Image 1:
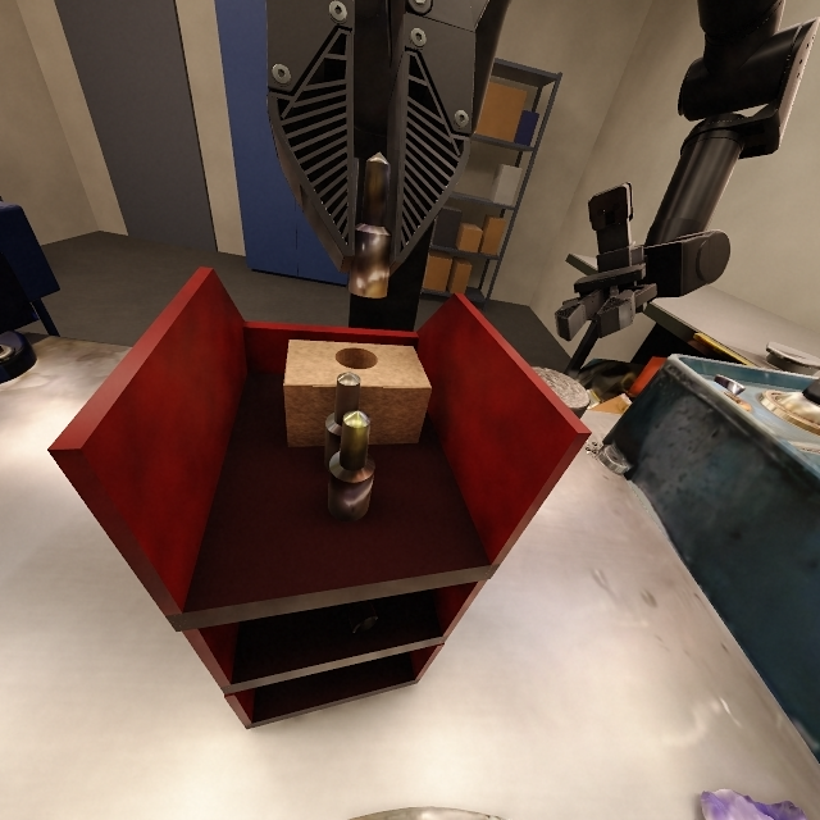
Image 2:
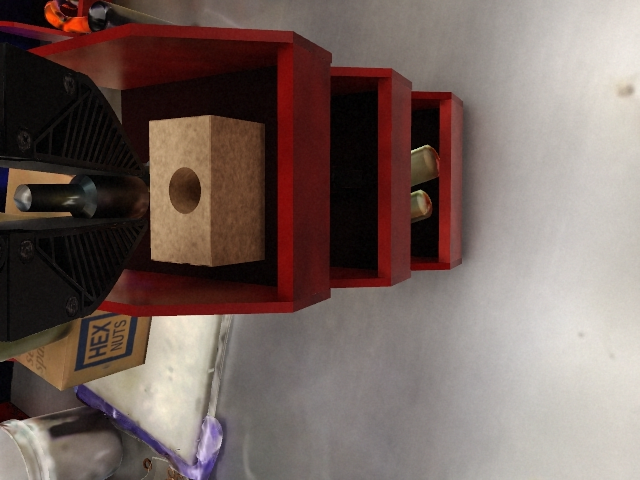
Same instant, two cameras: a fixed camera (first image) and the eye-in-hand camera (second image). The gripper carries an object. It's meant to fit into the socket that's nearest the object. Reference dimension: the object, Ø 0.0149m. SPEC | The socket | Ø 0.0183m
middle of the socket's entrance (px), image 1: (356, 358)
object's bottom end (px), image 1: (367, 292)
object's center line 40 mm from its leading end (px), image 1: (378, 169)
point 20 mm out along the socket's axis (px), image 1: (360, 314)
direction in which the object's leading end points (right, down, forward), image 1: [-0.15, 0.83, 0.53]
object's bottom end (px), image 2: (133, 197)
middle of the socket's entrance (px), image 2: (184, 190)
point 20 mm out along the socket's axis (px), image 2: (142, 190)
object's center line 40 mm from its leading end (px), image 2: (28, 198)
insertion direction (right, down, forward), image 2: [0.57, -0.06, 0.82]
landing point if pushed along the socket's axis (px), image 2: (192, 197)
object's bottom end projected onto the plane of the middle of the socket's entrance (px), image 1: (362, 353)
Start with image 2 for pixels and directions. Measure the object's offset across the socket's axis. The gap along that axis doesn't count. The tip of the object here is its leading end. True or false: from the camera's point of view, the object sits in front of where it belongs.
True
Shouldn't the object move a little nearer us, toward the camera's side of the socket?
No
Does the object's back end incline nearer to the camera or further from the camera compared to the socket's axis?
nearer
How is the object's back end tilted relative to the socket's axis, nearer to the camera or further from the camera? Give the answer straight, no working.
nearer
